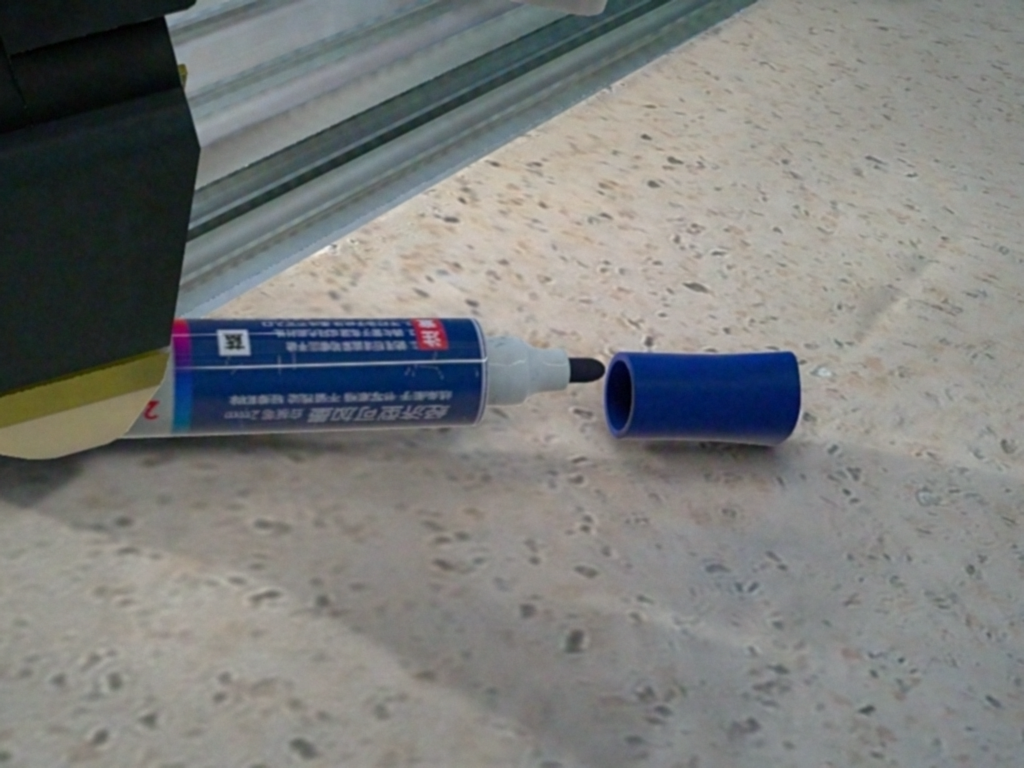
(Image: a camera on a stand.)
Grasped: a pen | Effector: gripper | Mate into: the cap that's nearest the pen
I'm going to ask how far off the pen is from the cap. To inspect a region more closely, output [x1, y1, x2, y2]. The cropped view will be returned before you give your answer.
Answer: [410, 230, 650, 470]
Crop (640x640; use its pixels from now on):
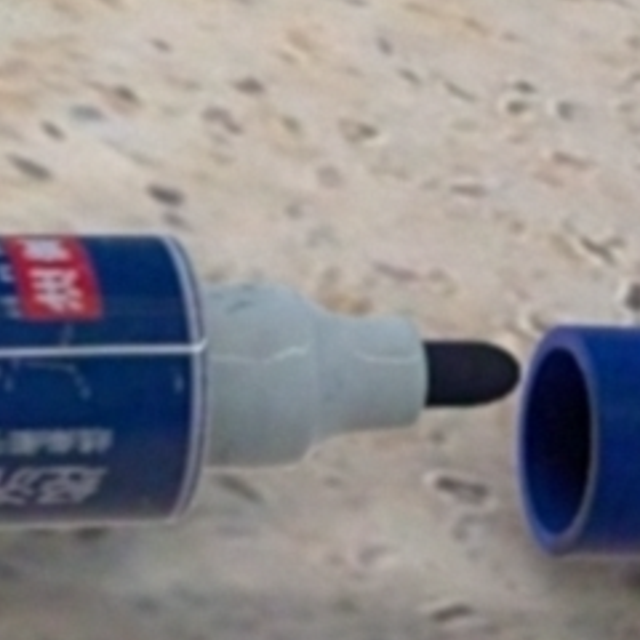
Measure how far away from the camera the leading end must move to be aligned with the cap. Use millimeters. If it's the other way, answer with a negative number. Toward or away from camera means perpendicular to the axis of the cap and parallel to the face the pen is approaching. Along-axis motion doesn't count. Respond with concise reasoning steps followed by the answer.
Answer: Leading end at [520, 372], cap at [556, 440]
Gap along the axis ≈ 3.6 mm
Pushed straight in, it lands at [572, 374]
Its miss has a component of 13.5 px toward the camera
Scale that way ≈ 5.52 px/mm
Offset = 13.5 / 5.52 = 2.4 mm
Final answer: +2.4
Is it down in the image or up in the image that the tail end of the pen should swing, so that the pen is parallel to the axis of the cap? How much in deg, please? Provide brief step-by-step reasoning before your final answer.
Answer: Leading end at [520, 372]
30 mm back along its center line: [76, 380]
If it were straight, that would be at [78, 360]
The difference has a component of 19.9 px down in the image
At about 15.73 px/mm, that's 19.9 / 15.73 = 1.3 mm
Its tail end leans asin(1.3 / 30) = 2° that way, so its leading end points up in the image
Final answer: up, 2°
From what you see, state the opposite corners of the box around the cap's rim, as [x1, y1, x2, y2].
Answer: [523, 346, 591, 535]
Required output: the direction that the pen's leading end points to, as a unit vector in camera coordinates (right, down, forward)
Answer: [0.96, -0.02, 0.29]
